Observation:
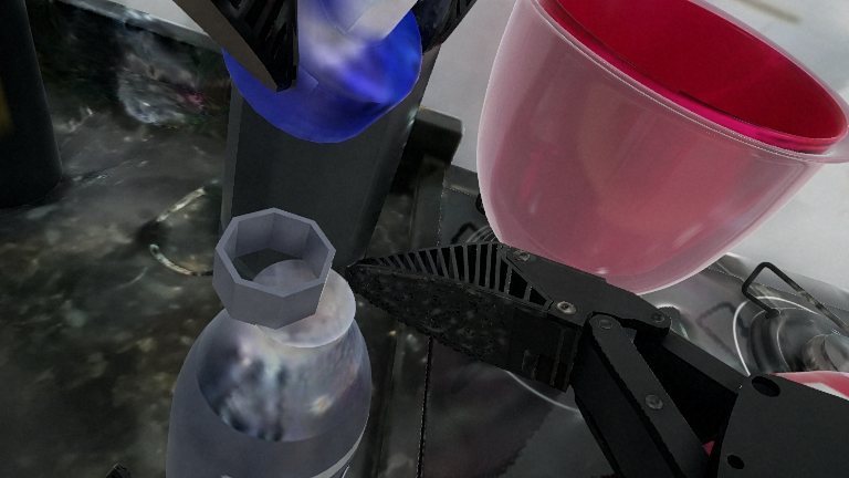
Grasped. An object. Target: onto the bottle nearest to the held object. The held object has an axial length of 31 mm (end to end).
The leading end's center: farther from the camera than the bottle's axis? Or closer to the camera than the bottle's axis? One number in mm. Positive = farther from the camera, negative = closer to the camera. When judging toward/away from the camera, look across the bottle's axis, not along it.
10

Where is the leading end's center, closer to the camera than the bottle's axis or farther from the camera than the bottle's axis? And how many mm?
10 mm farther

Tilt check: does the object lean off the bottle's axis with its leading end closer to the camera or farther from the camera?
farther

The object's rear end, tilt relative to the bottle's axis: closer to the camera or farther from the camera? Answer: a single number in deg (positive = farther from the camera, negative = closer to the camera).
-23

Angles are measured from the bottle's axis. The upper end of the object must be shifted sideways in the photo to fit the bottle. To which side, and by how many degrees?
Left, 20°

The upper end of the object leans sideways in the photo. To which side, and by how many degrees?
Right, 20°

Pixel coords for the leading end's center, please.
(306, 64)

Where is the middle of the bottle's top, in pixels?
(278, 249)

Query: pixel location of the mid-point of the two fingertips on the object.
(333, 75)

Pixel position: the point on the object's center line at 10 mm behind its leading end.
(333, 33)

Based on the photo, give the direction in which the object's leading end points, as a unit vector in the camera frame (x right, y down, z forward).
[-0.61, 0.25, 0.75]

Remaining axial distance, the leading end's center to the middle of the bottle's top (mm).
38 mm

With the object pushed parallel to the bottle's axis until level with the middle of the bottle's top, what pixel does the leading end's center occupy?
(277, 215)

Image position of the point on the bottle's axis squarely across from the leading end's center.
(309, 97)

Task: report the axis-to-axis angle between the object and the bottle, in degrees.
30
